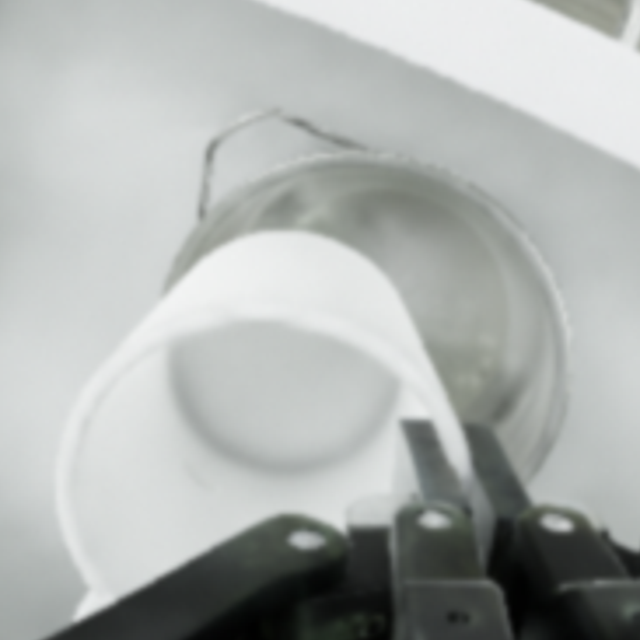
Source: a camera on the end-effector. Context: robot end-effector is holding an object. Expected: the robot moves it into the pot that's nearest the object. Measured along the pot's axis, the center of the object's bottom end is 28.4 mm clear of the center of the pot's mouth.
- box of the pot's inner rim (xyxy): [168, 167, 557, 544]
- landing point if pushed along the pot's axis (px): (308, 326)
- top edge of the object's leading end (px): (288, 229)
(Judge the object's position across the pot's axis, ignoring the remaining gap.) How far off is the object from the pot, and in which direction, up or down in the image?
10.5 mm up
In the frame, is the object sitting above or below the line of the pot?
Above
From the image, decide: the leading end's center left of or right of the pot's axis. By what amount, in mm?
14.2 mm left
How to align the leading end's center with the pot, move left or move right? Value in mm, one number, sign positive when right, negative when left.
14.2
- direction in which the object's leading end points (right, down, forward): [0.12, -0.32, 0.94]
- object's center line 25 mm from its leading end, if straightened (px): (260, 388)
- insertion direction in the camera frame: [0.30, -0.30, 0.91]
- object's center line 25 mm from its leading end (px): (280, 391)
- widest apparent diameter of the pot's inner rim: 395 px
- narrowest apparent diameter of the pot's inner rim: 372 px
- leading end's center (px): (285, 356)
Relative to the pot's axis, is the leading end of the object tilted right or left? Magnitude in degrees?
10° left
